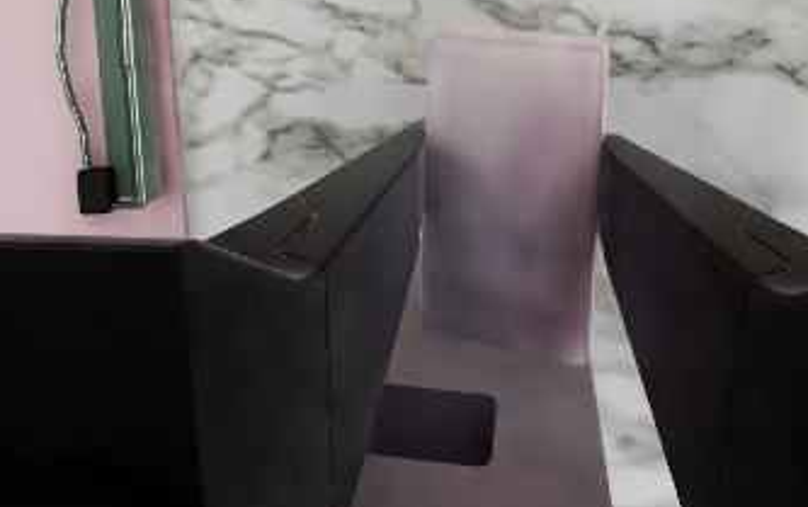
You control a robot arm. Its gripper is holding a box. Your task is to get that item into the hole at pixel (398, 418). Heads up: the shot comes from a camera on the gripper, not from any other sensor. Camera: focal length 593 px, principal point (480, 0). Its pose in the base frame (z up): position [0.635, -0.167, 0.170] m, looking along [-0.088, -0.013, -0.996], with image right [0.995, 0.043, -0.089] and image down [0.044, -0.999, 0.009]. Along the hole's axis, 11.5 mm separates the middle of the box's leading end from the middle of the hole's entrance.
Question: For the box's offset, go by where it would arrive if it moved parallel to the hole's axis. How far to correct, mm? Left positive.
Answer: 18.3 mm
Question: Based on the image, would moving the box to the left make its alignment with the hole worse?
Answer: No
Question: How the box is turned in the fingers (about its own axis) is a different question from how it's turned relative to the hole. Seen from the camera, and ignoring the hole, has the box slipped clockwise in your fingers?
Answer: Yes
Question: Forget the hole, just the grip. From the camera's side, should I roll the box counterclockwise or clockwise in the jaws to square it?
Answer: counterclockwise
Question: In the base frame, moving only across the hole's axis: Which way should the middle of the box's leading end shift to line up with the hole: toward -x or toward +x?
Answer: -x
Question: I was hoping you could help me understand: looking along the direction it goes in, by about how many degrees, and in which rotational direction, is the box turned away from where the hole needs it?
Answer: 9° clockwise
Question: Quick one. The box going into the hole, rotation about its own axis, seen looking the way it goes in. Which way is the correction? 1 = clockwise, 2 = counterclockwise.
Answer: 2
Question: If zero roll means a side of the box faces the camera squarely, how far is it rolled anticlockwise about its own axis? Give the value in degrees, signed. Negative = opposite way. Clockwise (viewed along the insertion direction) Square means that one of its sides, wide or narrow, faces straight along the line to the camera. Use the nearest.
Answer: -11
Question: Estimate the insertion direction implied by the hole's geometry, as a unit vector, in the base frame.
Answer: [0.00, -1.00, 0.00]
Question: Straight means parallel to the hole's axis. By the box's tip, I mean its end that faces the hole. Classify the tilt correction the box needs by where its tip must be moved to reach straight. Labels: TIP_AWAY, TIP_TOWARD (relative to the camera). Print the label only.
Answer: TIP_TOWARD
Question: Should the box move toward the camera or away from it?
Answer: toward
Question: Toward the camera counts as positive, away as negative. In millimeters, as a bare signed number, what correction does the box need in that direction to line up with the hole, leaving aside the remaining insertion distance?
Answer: 7.5
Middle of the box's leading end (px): (507, 329)
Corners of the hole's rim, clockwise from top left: (323, 376), (497, 395), (490, 468), (285, 444)
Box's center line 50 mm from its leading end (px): (519, 58)
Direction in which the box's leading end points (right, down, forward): [-0.04, 1.00, 0.09]
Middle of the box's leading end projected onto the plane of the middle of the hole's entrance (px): (504, 391)
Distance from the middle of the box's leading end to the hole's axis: 1.98 cm
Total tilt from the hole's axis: 4°
